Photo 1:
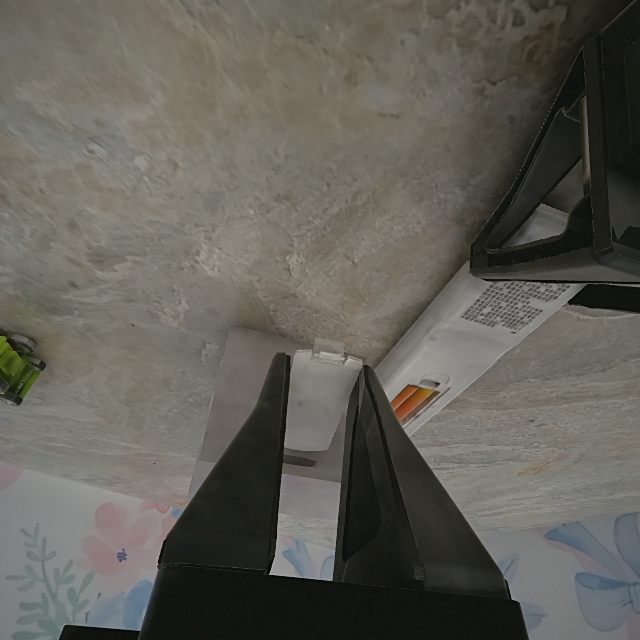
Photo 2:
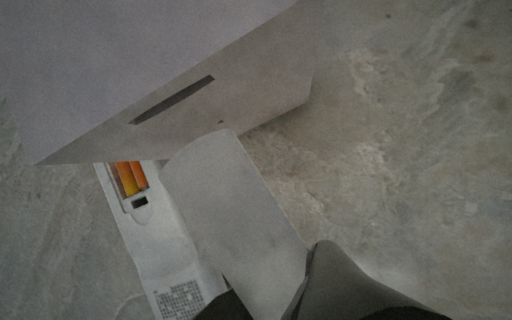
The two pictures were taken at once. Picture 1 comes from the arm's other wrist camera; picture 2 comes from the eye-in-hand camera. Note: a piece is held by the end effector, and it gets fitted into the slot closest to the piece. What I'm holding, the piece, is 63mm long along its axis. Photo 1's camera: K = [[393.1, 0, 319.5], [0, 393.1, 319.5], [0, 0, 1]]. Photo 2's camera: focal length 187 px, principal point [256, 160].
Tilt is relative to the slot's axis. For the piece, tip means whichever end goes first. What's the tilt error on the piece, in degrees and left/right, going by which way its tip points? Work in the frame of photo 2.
11° left
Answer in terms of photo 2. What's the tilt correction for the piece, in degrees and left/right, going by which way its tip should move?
11° right
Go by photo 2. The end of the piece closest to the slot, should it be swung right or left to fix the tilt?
It should be swung right.
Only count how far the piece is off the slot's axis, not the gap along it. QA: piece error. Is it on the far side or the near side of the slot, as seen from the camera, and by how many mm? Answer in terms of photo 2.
Far side, 1.7 mm
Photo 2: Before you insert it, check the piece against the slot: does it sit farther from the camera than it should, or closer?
Farther
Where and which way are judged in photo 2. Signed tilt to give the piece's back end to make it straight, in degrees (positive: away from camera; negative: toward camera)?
-4°
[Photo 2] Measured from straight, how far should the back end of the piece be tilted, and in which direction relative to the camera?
4°, toward the camera
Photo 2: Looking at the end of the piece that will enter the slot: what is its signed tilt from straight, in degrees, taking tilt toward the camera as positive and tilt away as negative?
4°
